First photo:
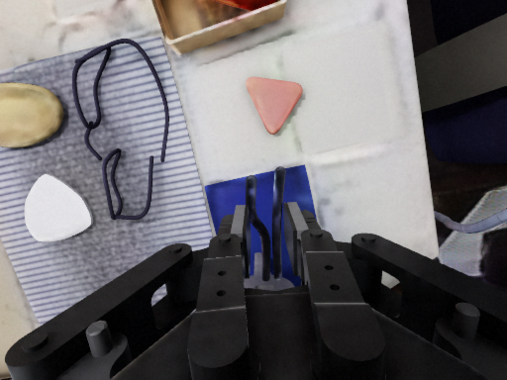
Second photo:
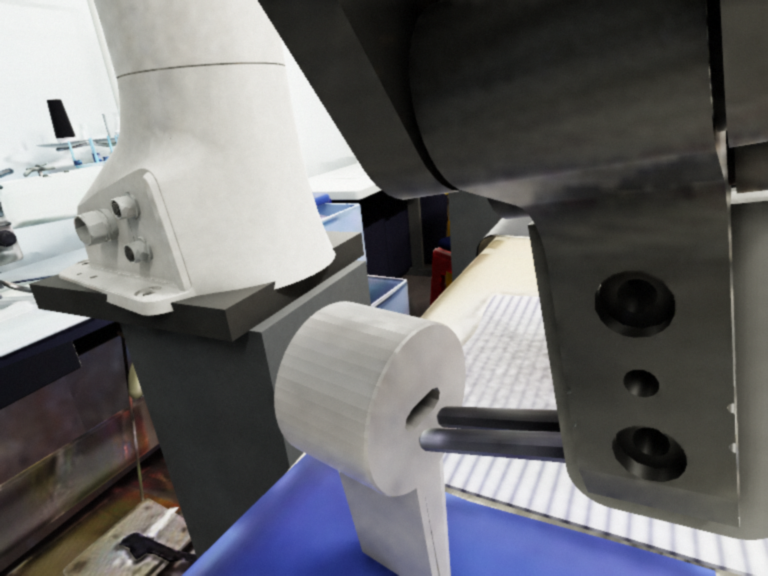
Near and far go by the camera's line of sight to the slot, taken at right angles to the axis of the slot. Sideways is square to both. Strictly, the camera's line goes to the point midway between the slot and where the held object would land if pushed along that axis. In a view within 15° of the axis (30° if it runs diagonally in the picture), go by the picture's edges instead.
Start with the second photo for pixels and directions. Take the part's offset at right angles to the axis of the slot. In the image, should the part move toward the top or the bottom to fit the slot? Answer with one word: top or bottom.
top
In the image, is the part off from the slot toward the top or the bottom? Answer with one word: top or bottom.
bottom
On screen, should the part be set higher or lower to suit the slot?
higher
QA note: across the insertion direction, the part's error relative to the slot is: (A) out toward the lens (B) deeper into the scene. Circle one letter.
A
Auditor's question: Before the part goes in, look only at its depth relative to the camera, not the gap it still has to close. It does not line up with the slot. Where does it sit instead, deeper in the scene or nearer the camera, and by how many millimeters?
Nearer the camera, 3 mm
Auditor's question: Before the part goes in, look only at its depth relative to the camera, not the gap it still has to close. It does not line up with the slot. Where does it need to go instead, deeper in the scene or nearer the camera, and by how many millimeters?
Deeper in the scene, 3 mm
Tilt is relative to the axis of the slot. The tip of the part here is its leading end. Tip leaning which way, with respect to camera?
Away from the camera.
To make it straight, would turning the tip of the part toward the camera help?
Yes
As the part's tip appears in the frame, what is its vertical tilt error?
Tip tilted down
